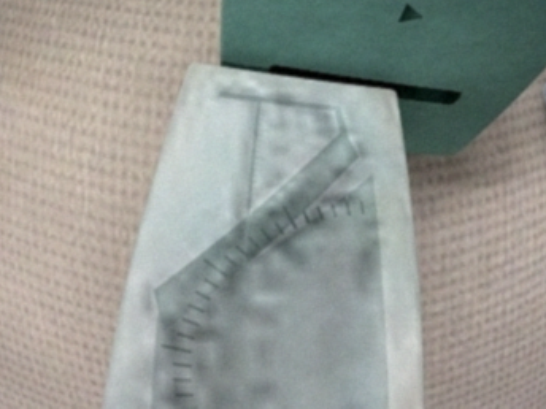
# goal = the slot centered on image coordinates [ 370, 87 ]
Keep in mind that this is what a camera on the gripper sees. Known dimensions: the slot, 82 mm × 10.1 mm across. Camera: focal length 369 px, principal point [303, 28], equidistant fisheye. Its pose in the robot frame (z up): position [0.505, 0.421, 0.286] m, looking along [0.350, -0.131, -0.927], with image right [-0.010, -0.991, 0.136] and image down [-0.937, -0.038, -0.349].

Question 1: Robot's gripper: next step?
Swing the grasped part's rear end 6° further from the camera, pivoting on its leading end. Twist it 2° clockwise, as seen from its rear end. Shift the grasped part 29.5 mm to the right and 10.4 mm further from the camera. Then guide it straight in.
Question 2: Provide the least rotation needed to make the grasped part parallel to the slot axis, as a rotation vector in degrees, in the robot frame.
[-1, -6, 1]
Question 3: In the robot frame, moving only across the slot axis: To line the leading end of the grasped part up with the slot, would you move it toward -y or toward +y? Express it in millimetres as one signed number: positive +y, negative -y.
-30.6
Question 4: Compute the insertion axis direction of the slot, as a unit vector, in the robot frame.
[0.91, -0.13, -0.38]
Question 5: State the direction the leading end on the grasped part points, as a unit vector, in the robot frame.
[0.87, -0.13, -0.48]
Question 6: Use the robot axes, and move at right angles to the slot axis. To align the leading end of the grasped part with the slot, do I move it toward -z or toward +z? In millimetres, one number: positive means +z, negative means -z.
-3.1
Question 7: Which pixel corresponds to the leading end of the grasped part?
[293, 80]
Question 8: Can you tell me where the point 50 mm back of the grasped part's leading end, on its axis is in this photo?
[281, 205]
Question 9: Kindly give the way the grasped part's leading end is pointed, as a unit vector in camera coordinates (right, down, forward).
[0.06, -0.64, 0.77]
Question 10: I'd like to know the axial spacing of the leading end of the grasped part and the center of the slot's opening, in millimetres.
4.4 mm
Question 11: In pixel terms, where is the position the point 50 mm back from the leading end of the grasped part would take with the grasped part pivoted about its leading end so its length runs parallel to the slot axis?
[281, 211]
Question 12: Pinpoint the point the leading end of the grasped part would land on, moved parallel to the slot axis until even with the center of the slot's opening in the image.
[294, 70]
